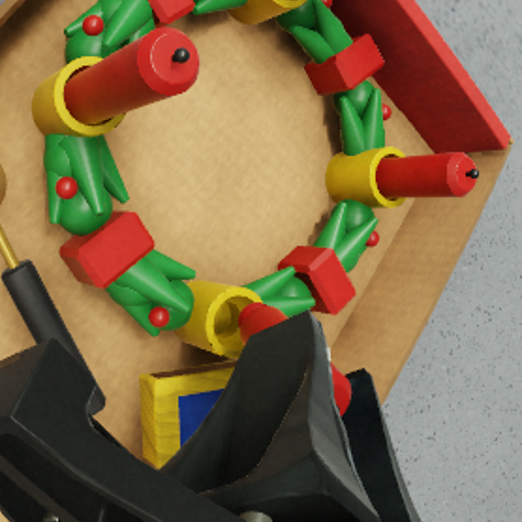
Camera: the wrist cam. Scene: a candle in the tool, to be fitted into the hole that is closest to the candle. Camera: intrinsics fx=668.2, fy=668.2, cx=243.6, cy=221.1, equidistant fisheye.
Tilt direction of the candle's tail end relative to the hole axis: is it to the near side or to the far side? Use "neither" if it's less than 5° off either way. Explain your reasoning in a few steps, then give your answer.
Leading end at (254, 318)
10 mm back along its center line: (264, 329)
If it were straight, that would be at (271, 322)
The difference has a component of 4.9 px to the near side
At about 2.57 px/mm, that's 4.9 / 2.57 = 1.9 mm
Its tail end leans asin(1.9 / 10) = 11° that way, so its leading end points to the far side
=> Near side
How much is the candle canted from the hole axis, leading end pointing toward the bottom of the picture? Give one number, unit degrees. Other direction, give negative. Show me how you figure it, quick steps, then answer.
Leading end at (254, 318)
10 mm back along its center line: (264, 329)
If it were straight, that would be at (271, 322)
The difference has a component of 8.8 px toward the bottom of the picture
At about 3.16 px/mm, that's 8.8 / 3.16 = 2.8 mm
Its tail end leans asin(2.8 / 10) = 16° that way, so its leading end points toward the top of the picture
=> -16
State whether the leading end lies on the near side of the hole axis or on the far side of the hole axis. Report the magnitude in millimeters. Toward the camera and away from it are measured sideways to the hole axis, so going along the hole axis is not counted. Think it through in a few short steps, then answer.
Leading end at (254, 318), hole at (237, 323)
Gap along the axis ≈ 5.3 mm
Pushed straight in, it lands at (245, 316)
Its miss has a component of 6.4 px to the far side
Scale that way ≈ 2.5 px/mm
Offset = 6.4 / 2.5 = 2.6 mm
=> 2.6 mm to the far side
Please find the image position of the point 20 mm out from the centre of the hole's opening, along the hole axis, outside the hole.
(271, 332)
